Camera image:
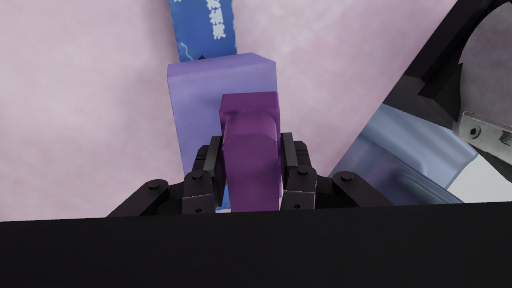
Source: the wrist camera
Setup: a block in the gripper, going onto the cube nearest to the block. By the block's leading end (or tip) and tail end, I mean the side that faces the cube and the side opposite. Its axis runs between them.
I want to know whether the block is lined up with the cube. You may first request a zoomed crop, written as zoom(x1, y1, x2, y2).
zoom(120, 10, 340, 230)
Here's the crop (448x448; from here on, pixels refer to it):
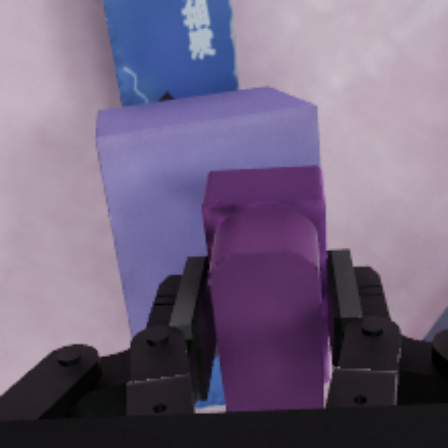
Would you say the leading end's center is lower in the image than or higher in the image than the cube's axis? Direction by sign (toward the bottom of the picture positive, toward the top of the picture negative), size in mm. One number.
3.6
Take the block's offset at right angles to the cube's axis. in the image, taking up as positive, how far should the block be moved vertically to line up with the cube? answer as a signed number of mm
+3.6 mm
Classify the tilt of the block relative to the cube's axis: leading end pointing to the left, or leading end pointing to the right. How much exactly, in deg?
13° right
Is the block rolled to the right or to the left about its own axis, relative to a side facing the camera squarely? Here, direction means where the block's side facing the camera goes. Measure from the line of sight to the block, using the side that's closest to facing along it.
Left
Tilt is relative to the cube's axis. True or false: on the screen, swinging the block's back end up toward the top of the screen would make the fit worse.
False
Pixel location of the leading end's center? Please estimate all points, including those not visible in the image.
[271, 264]
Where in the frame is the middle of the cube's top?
[223, 227]
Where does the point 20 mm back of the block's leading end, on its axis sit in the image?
[270, 306]
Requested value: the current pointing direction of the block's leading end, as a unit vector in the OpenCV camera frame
[0.01, -0.58, 0.82]
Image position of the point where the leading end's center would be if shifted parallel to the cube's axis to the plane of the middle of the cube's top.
[250, 236]
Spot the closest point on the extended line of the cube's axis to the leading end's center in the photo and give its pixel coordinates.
[240, 254]
